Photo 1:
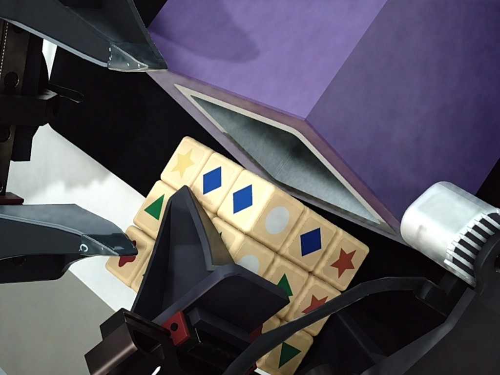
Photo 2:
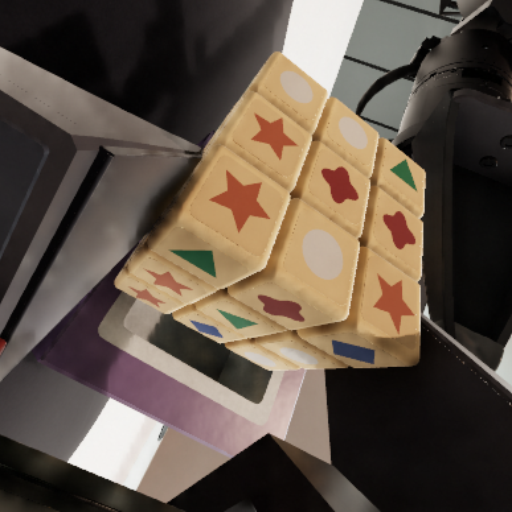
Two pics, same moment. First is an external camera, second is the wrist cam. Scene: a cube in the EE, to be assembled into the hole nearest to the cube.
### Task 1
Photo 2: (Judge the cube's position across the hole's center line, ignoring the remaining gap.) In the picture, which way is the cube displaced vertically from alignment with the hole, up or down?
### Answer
Up

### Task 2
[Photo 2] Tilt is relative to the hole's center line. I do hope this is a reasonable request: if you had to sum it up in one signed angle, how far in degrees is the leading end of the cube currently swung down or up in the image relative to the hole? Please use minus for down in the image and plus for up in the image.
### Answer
-9°

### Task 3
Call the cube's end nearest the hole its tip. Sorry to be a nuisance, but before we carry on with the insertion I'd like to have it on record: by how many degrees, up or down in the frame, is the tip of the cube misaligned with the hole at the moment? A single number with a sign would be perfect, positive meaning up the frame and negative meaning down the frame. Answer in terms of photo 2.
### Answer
-9°

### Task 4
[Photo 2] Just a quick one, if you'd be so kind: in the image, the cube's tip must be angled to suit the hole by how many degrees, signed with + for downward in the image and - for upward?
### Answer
-9°

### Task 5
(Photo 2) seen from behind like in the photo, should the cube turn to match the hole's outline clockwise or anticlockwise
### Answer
clockwise

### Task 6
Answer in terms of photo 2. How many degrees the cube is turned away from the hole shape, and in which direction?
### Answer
2° counterclockwise

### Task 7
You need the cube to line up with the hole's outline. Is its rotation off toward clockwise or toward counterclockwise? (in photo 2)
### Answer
It's off toward counterclockwise.

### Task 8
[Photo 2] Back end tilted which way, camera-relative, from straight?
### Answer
Toward the camera.

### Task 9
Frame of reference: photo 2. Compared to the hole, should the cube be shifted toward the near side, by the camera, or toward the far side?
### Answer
Toward the far side, 4.8 mm.

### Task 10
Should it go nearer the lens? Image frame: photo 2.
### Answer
No
